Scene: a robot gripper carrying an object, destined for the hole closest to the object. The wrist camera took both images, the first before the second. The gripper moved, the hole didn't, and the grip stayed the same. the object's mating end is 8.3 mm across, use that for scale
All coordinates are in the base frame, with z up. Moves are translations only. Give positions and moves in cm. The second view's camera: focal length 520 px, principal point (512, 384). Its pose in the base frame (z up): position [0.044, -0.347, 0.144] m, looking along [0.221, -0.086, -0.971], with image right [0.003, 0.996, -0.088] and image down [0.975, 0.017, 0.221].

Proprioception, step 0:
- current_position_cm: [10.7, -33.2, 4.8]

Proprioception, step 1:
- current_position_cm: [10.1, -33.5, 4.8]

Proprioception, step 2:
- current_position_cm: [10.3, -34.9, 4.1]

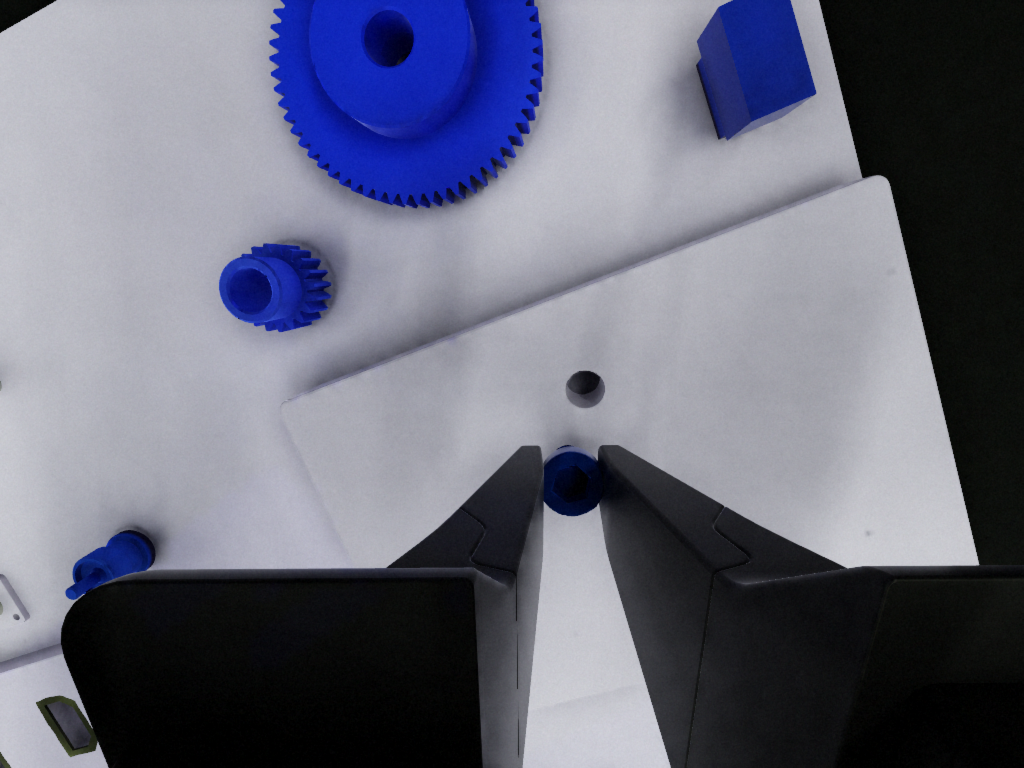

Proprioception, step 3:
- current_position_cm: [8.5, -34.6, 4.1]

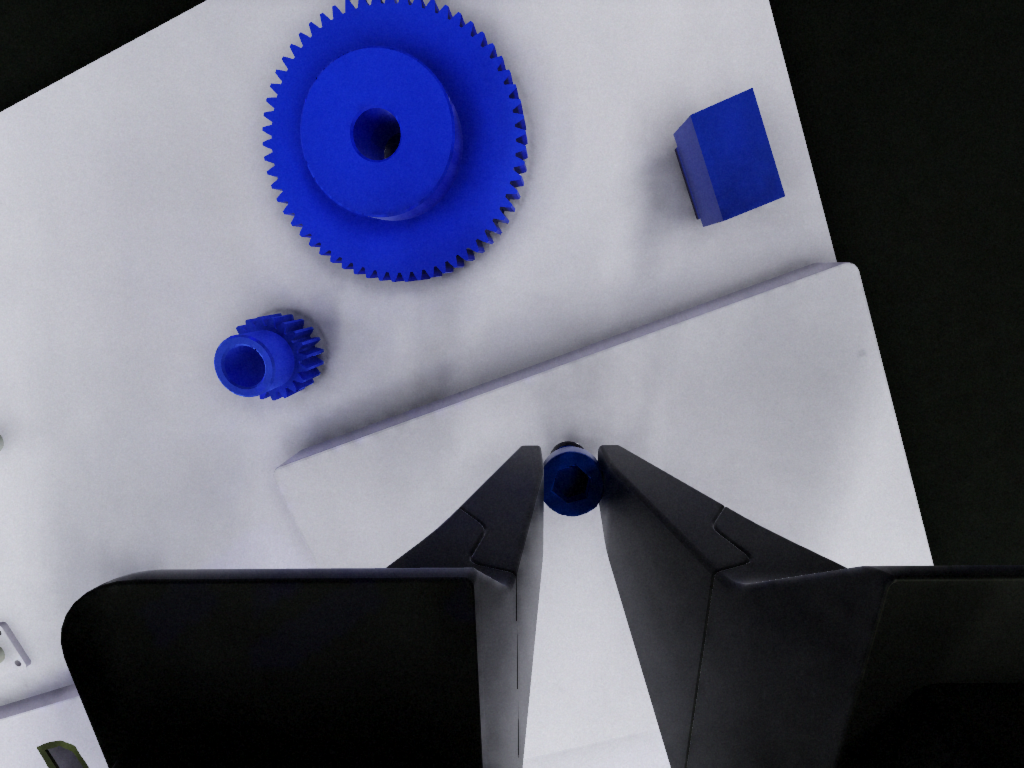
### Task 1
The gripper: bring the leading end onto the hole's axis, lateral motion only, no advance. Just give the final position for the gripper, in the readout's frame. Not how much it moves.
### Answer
[8.5, -34.6, 4.1]
